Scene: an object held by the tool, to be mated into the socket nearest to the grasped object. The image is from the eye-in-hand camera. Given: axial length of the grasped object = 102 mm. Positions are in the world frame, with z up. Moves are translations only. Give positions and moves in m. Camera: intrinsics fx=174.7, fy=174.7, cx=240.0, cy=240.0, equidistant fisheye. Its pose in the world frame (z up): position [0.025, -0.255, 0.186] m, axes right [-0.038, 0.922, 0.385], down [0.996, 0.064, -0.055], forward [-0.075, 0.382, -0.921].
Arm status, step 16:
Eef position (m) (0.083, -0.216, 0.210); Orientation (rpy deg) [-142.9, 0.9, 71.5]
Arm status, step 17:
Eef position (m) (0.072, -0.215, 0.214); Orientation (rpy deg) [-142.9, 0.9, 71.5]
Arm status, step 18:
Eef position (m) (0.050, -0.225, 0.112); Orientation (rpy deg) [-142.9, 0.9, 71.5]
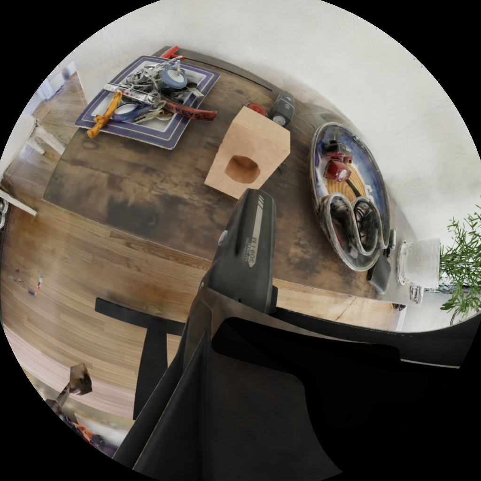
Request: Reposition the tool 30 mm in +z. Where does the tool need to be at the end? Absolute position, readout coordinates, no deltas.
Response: (0.050, -0.225, 0.142)
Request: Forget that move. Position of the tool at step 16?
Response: (0.083, -0.216, 0.210)
